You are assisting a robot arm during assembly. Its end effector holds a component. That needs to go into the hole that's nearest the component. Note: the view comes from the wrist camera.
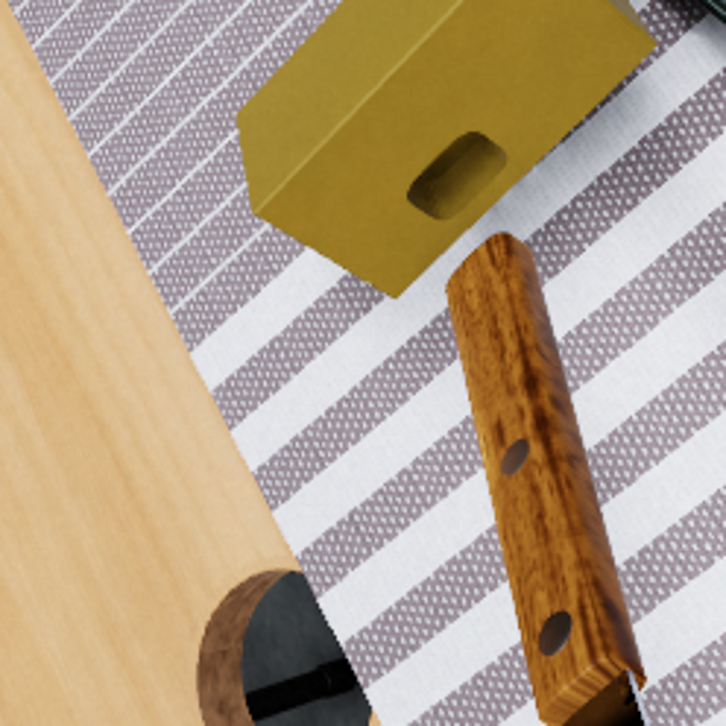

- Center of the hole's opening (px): x=457, y=176
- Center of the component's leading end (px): x=486, y=262
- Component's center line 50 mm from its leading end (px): x=532, y=441
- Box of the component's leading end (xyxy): [450, 229, 522, 294]
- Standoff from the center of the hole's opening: 18.6 mm
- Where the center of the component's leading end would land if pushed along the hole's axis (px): x=464, y=204
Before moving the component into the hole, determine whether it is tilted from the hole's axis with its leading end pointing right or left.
Right
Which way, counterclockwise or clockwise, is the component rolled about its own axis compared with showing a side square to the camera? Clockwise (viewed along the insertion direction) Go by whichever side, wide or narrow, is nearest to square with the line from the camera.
Counterclockwise
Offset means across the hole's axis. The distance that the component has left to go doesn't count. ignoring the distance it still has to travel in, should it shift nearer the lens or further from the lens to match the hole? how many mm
nearer the lens, 6.7 mm
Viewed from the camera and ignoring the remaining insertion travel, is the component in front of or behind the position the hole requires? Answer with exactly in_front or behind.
behind
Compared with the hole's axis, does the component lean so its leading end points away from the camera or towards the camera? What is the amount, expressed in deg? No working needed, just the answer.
Away, 6 degrees
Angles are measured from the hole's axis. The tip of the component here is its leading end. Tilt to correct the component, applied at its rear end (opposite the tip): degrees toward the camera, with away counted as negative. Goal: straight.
-6°
